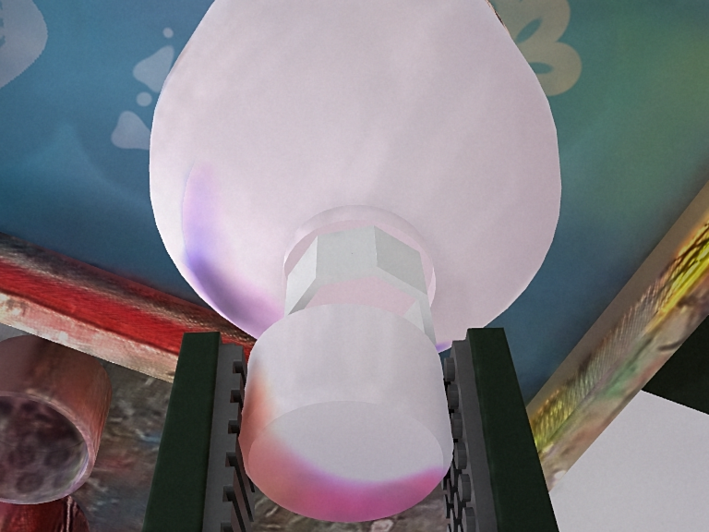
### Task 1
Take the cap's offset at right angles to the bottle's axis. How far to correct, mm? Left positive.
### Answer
-2.5 mm
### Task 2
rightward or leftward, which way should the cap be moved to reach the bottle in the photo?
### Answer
rightward
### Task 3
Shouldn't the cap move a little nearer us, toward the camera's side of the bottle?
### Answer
Yes
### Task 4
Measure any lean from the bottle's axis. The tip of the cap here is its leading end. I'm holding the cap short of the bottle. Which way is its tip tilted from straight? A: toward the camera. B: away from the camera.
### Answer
A
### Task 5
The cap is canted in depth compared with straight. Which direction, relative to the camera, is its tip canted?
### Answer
Toward the camera
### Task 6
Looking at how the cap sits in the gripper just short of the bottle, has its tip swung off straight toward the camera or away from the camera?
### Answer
Its tip has swung 6° toward the camera.
